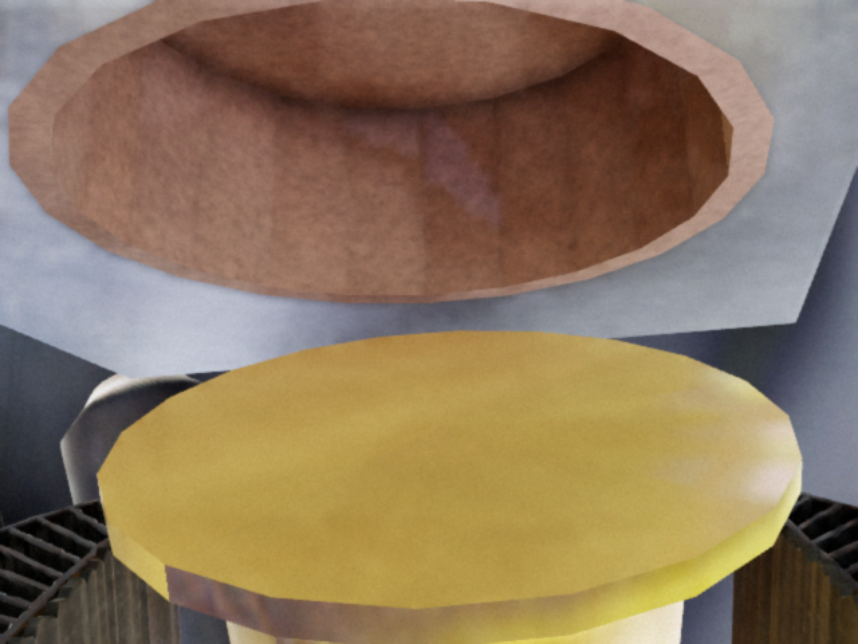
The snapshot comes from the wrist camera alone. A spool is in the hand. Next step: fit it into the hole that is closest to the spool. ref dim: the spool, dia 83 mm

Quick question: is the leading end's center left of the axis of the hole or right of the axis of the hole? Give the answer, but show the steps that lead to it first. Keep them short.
Leading end at [445, 424], hole at [395, 193]
Gap along the axis ≈ 29.6 mm
Pushed straight in, it lands at [439, 206]
Its miss has a component of 44.4 px right
Scale that way ≈ 7.57 px/mm
Offset = 44.4 / 7.57 = 5.9 mm
=> right
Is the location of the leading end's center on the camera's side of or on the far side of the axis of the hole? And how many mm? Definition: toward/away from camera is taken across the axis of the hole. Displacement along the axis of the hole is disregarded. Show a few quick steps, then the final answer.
Leading end at [445, 424], hole at [395, 193]
Gap along the axis ≈ 29.6 mm
Pushed straight in, it lands at [439, 206]
Its miss has a component of 13.8 px away from the camera
Scale that way ≈ 3.07 px/mm
Offset = 13.8 / 3.07 = 4.5 mm
=> far side, 4.5 mm
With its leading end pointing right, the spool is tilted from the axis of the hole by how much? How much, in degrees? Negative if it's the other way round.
-2
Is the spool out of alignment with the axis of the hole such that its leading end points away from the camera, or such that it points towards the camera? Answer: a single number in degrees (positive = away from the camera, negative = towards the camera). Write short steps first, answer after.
If it were straight, the spool would be seen about 79° from end-on
It's seen about 112° from end-on
Its tail end leans 112 - 79 = 33° away from the camera, so its leading end points towards the camera
=> -33
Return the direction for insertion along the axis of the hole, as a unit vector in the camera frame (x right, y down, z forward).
[-0.02, -0.96, 0.29]
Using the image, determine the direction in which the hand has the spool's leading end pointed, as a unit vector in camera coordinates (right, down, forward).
[-0.06, -0.96, -0.27]
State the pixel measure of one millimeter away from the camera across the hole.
3.2
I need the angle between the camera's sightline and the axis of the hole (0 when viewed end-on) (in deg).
66°
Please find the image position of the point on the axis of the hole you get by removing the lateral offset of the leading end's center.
[397, 418]
